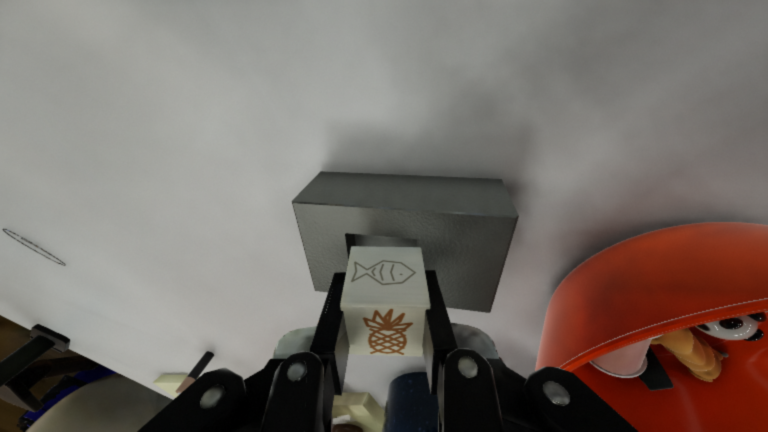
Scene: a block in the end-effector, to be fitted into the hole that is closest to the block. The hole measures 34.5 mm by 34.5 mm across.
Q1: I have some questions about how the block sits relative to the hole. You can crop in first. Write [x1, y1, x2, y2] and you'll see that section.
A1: [290, 180, 470, 360]
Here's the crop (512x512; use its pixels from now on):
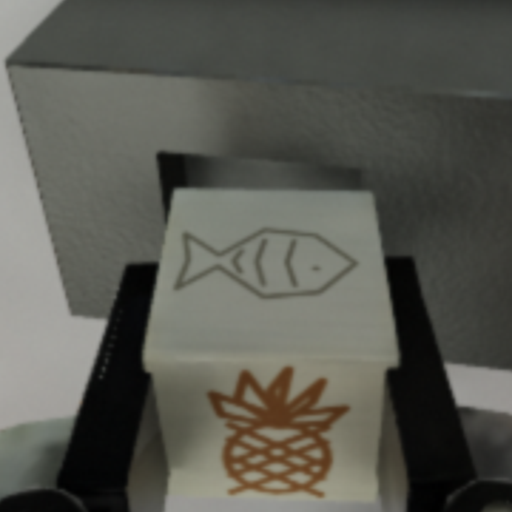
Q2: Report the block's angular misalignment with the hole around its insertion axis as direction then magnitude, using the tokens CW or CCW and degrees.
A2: CW 2
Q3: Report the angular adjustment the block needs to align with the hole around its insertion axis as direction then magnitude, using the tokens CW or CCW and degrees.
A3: CCW 2
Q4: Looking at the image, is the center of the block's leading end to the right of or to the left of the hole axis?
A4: right
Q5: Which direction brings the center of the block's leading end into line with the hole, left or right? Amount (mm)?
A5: 2.8 mm left
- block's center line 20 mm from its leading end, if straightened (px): (246, 363)
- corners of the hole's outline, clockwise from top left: (155, 150), (362, 168), (355, 316), (175, 295)
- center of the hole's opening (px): (260, 237)
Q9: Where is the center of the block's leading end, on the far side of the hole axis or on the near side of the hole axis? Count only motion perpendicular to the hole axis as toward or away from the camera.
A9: near side
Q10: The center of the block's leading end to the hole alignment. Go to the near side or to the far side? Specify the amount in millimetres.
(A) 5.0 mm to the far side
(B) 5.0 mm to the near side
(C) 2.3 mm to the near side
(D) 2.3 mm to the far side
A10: A
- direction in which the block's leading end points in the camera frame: [0.01, -0.54, 0.84]
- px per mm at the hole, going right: 5.7
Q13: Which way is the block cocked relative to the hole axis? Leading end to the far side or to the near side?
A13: far side
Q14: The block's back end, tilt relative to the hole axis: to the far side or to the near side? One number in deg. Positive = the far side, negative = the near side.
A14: -2
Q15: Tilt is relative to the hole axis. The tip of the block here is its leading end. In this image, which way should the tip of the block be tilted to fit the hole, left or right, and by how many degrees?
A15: Right, 9 degrees
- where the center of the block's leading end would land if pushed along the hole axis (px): (281, 221)
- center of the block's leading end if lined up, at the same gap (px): (249, 276)
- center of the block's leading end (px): (271, 260)
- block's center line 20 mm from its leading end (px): (270, 364)
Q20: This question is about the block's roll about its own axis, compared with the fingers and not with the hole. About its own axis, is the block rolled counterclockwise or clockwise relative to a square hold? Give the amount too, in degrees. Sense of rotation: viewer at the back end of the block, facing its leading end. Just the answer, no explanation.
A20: 1° clockwise
